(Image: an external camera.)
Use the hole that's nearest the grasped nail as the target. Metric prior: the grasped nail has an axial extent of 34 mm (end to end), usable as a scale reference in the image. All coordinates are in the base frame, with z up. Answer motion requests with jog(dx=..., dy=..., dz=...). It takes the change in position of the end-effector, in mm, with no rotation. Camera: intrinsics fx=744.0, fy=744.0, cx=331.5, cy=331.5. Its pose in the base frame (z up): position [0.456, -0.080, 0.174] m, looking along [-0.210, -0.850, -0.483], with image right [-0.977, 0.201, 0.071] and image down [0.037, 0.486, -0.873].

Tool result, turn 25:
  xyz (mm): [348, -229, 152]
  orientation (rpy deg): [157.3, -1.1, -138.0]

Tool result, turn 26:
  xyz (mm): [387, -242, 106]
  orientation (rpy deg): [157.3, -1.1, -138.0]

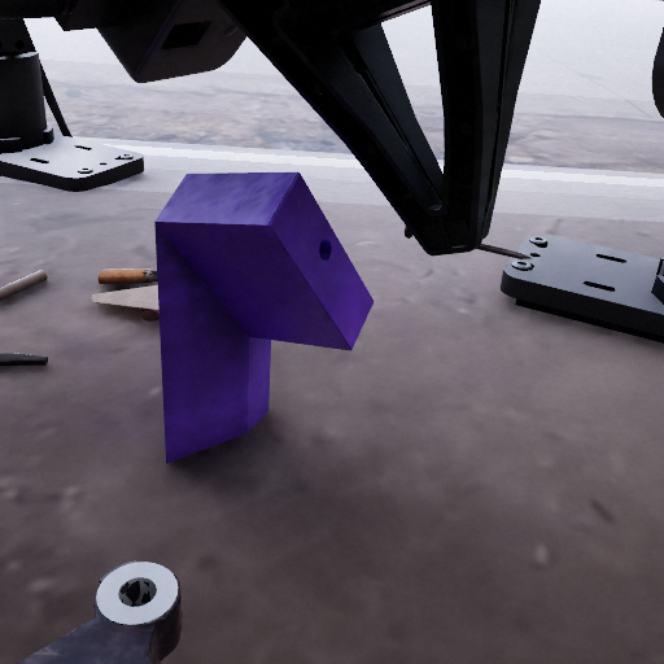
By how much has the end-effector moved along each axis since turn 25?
[39, -13, -46]
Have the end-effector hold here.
jog(dx=0, dy=0, dz=0)
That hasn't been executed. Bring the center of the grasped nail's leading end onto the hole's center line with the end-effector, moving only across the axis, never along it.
jog(dx=4, dy=5, dz=-4)
